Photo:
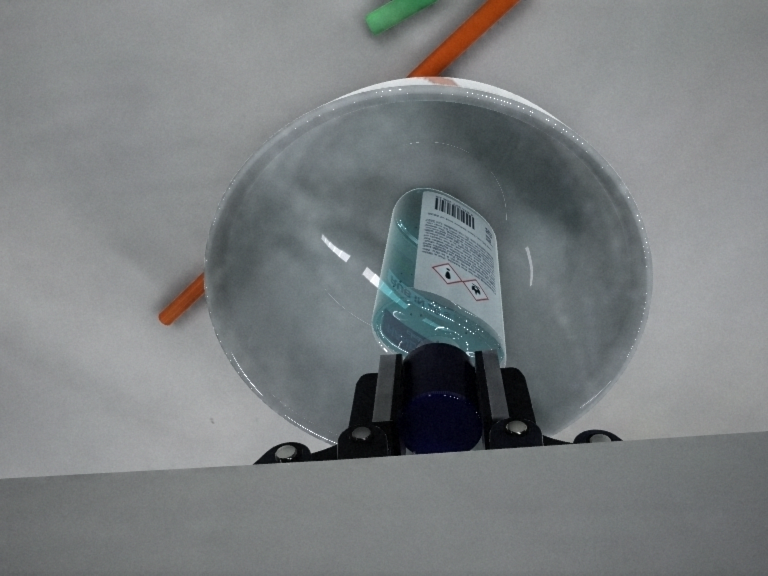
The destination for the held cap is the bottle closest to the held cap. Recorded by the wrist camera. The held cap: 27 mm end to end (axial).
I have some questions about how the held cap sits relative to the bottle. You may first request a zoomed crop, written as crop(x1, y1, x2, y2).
crop(400, 310, 570, 480)
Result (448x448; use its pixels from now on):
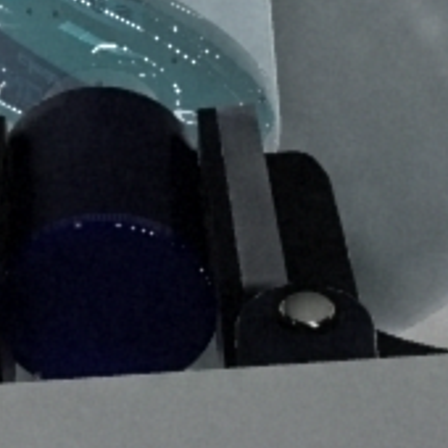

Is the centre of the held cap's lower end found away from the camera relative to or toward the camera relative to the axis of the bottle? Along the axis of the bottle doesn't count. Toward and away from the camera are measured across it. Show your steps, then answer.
Leading end at (98, 168), bottle at (102, 116)
Gap along the axis ≈ 11.9 mm
Pushed straight on, it lands at (101, 105)
Its miss has a component of 10.9 px toward the camera
Scale that way ≈ 6.17 px/mm
Offset = 10.9 / 6.17 = 1.8 mm
Answer: toward

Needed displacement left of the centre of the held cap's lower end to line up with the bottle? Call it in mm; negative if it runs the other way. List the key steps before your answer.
Leading end at (98, 168), bottle at (102, 116)
Gap along the axis ≈ 11.9 mm
Pushed straight on, it lands at (101, 105)
Its miss has a component of 2.1 px left
Scale that way ≈ 7.97 px/mm
Offset = 2.1 / 7.97 = 0.3 mm
Answer: -0.3

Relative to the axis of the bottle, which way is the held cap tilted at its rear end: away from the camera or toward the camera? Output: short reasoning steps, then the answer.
If it were straight, the held cap would be seen about 41° from end-on
It's seen about 35° from end-on
Its rear end leans 41 - 35 = 6° toward the camera, so its leading end points away from the camera
Answer: toward

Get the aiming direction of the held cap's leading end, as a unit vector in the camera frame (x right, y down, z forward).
[0.04, -0.47, 0.88]
